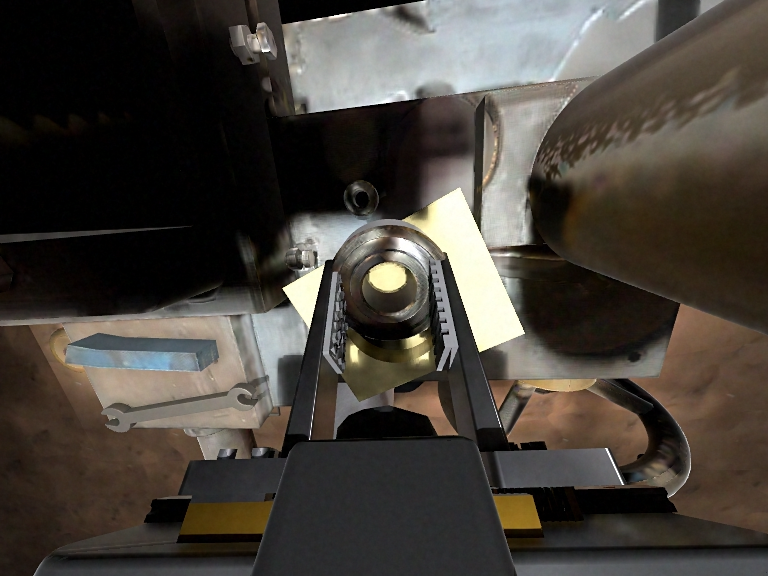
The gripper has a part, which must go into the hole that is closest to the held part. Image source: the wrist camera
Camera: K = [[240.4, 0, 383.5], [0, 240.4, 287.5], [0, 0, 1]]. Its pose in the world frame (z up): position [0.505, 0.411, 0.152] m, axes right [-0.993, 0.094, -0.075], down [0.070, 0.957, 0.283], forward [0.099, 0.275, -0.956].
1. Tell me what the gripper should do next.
Tilt the part's tail end 5° to the left and 5° toward the viewer, pivoting on its leading end. Move the part 6.0 mm to the right and 24.7 mm away from the viewer. Then push it straight in.

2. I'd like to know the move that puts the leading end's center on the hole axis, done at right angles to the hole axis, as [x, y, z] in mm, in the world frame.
[-0.2, 25.4, 0.0]

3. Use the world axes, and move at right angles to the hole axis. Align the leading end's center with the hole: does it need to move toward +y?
Yes

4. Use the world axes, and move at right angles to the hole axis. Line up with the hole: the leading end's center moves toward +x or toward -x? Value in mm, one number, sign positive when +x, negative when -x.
-0.2

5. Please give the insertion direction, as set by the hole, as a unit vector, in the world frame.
[0.00, 0.00, -1.00]

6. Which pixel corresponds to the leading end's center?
(388, 272)

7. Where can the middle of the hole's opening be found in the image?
(393, 317)

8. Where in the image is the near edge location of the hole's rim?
(401, 267)

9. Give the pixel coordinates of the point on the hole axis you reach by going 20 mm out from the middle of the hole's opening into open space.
(391, 335)

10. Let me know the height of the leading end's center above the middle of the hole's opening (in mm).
3.3

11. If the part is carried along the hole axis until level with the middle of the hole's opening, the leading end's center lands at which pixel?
(388, 270)
